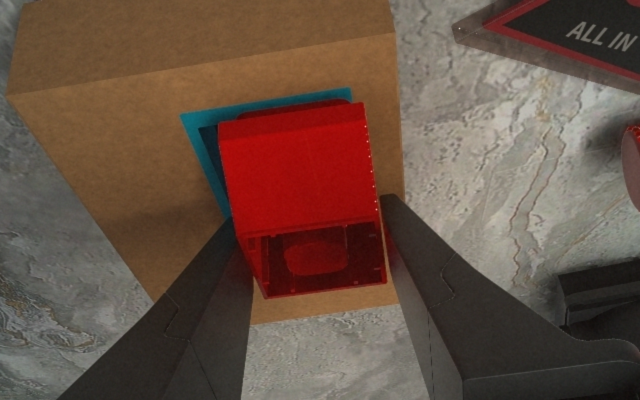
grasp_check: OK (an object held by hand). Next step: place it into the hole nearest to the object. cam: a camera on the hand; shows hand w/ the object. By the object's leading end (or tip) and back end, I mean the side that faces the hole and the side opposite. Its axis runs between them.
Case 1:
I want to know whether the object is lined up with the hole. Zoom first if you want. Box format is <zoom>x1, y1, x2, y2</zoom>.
<zoom>160, 0, 500, 340</zoom>
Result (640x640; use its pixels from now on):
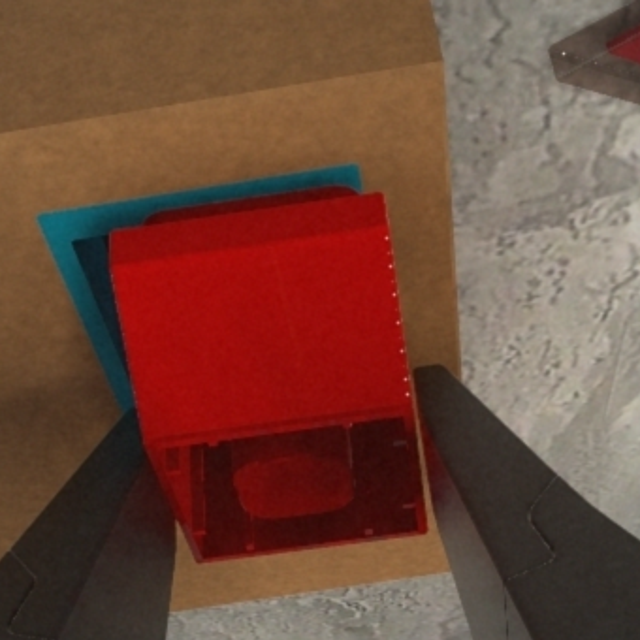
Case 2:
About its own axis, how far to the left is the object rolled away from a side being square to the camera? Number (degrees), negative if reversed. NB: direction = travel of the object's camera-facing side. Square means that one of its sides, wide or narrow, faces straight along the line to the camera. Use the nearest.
5.4
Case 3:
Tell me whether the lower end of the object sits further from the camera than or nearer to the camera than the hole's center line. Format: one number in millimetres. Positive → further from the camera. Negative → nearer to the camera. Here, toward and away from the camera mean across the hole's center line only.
-8.4
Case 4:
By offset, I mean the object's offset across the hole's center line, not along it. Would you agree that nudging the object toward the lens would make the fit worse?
Yes
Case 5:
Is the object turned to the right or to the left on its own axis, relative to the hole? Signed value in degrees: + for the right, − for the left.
-0.2
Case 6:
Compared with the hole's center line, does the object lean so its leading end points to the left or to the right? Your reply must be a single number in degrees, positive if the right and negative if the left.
1.2
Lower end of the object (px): (282, 337)
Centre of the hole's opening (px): (247, 369)
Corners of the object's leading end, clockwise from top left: (135, 211), (359, 178), (396, 435), (223, 459)
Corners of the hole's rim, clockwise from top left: (69, 240), (339, 197), (382, 467), (178, 497)
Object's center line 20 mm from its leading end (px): (293, 465)
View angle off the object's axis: 54.3 degrees
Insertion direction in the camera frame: [-0.10, -0.82, 0.56]
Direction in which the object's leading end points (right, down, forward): [-0.08, -0.83, 0.56]
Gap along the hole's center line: 1.2 mm
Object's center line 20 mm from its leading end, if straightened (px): (296, 464)
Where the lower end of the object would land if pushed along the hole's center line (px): (281, 330)
